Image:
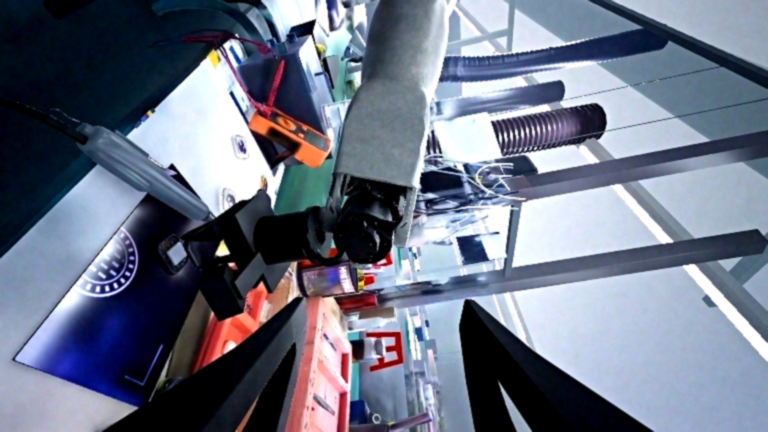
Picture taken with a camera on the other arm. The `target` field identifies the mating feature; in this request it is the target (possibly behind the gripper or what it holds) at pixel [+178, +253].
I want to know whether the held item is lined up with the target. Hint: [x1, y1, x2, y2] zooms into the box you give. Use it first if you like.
[130, 190, 230, 290]
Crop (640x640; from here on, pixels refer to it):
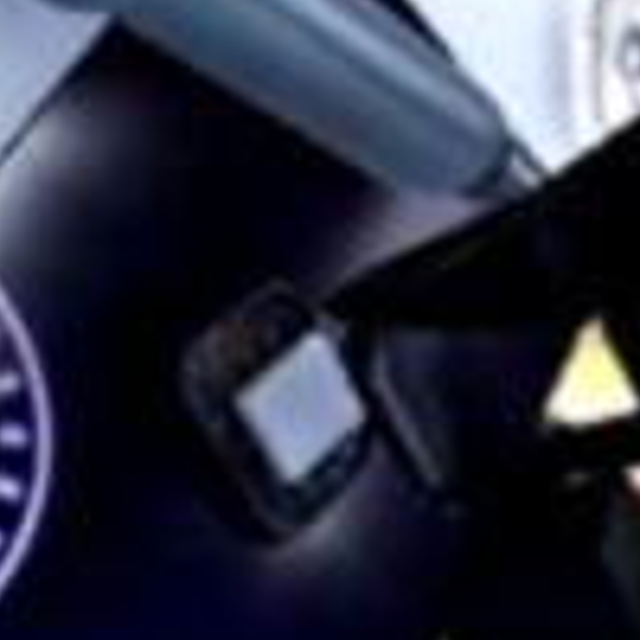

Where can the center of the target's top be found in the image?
(311, 404)

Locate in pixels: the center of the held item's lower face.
(427, 390)

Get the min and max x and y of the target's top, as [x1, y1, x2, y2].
[245, 327, 373, 483]

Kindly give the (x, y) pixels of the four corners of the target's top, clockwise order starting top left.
(245, 394), (324, 327), (373, 413), (298, 483)

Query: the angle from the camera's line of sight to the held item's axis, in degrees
57 degrees

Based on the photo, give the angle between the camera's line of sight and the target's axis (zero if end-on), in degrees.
50 degrees

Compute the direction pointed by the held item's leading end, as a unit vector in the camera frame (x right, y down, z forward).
[-0.97, 0.22, 0.04]

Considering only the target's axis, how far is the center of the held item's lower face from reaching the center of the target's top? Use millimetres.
27 mm

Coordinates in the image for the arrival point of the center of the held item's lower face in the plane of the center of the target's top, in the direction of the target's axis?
(301, 413)

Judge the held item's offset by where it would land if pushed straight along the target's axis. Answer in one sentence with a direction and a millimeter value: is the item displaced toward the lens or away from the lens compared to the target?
It is displaced 3 mm toward the lens.

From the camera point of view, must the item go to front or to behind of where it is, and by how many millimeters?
To behind, 3 mm
